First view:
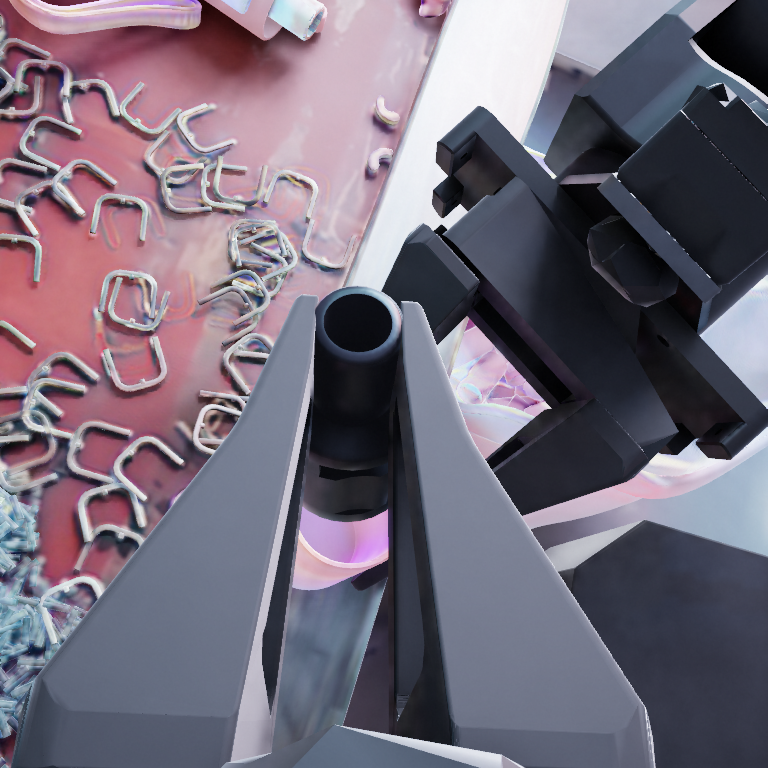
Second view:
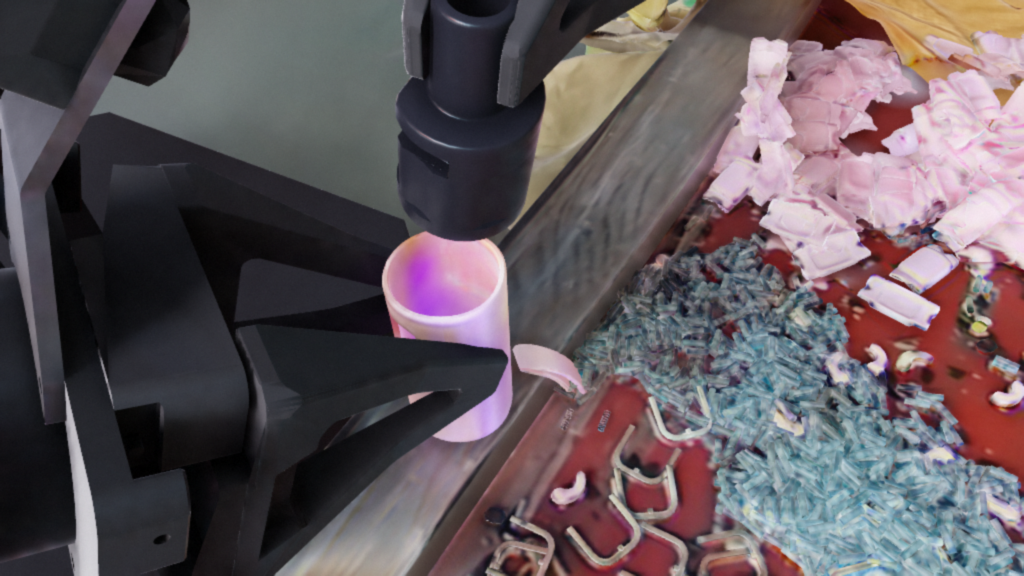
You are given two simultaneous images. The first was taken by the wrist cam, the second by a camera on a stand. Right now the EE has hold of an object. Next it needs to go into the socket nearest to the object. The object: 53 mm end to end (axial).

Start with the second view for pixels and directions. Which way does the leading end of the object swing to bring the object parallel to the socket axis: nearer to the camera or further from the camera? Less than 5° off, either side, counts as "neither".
nearer
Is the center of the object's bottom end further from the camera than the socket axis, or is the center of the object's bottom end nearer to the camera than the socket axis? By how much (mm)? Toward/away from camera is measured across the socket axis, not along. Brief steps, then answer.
The second view: leading end at x=462, y=188, socket at x=444, y=271
The first view: leading end at x=346, y=459, socket at x=351, y=504
Let g be the gap along the axis, d the offset away from the second view's camera, and s the offset to the right in the second view
s ≈ 6.4 mm
In the second view it looks 17.0 mm out along the axis: 0.67 g + 0.75 d - 0.02 s = 17.0
In the first view it looks -7.8 mm across the axis (down is positive): 0.95 d - 0.31 s = -7.8
Solving: g = 32.4 mm, d = -6.1 mm
Answer: nearer, 6.1 mm
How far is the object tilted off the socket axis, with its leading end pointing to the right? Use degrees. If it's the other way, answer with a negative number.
-6
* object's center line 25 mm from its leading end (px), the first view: x=351, y=404
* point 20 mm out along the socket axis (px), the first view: x=370, y=489
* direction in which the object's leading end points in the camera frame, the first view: [-0.07, 0.47, 0.88]
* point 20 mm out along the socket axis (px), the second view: x=436, y=214
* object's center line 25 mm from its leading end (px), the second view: x=468, y=110
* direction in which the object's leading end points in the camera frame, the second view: [-0.10, 0.46, 0.88]
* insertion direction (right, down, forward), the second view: [0.03, 0.64, 0.77]
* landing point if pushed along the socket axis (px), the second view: x=472, y=287
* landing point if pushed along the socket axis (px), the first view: x=317, y=489
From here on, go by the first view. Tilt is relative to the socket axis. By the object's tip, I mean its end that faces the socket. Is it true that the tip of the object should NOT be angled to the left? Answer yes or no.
no
